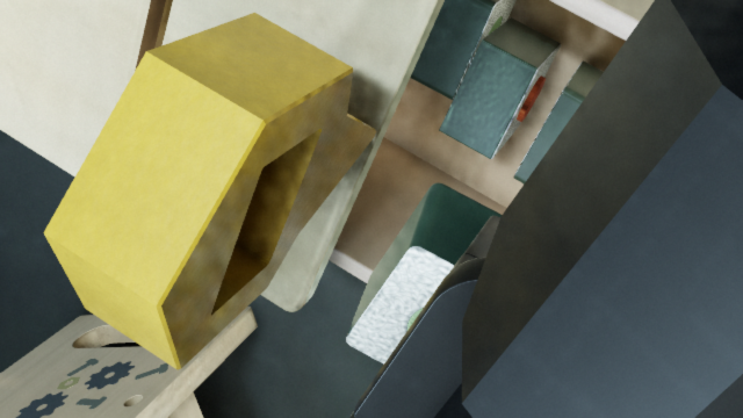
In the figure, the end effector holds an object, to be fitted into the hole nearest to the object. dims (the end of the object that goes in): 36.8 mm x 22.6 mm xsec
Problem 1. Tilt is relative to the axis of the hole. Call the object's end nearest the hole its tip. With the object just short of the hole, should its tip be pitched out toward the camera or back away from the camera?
Back away from the camera

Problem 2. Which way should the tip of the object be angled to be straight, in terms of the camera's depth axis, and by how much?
Away from the camera, 13°

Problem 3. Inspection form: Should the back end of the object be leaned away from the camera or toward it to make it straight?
The back end should be leaned 13° toward the camera.

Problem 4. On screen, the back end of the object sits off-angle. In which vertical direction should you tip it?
Down

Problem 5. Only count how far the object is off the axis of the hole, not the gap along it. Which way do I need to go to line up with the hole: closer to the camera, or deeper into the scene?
Closer to the camera.

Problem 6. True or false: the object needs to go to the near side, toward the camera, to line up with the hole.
True

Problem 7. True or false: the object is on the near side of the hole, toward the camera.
False

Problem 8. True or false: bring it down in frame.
True

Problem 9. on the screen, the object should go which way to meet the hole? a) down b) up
a

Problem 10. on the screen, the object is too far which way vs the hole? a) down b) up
b
